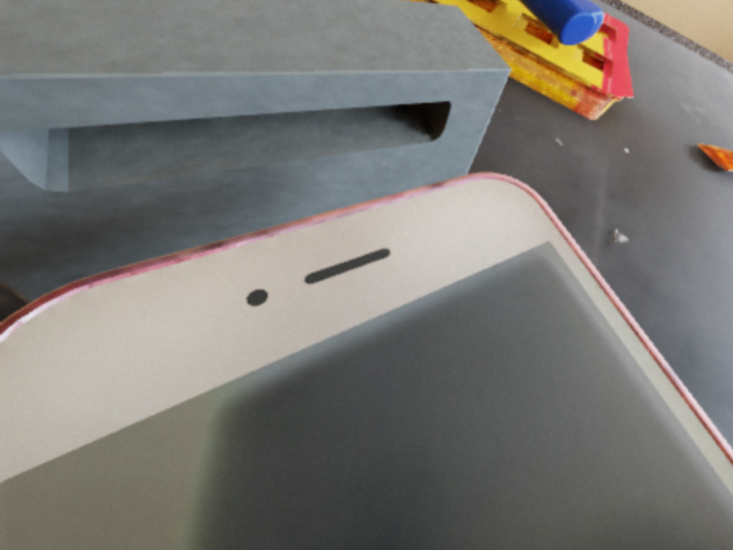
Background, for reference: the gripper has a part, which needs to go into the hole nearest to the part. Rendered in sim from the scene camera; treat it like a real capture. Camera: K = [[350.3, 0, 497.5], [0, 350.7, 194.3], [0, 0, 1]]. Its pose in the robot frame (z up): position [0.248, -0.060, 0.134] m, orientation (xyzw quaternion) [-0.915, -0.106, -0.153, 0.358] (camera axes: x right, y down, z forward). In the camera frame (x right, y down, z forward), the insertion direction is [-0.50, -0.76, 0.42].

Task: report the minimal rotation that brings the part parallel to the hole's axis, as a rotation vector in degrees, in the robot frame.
[1, 1, 0]
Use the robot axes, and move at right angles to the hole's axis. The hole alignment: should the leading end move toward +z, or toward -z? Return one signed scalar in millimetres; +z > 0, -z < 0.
-6.9
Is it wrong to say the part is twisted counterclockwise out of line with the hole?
No
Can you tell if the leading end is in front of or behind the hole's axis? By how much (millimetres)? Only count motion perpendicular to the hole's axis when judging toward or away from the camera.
6.9 mm in front
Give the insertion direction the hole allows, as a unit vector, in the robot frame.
[-0.61, 0.79, 0.00]
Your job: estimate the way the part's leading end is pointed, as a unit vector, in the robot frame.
[-0.61, 0.79, -0.03]
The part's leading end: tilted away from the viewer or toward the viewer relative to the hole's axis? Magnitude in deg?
1° away
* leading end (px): [330, 227]
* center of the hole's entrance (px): [292, 138]
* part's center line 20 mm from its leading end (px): [376, 346]
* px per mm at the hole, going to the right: 5.5
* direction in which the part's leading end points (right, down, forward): [-0.51, -0.74, 0.44]
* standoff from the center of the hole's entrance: 27.4 mm
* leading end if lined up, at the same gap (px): [334, 248]
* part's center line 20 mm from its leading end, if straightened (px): [376, 347]
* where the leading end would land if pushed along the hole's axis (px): [286, 111]
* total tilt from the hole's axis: 1°
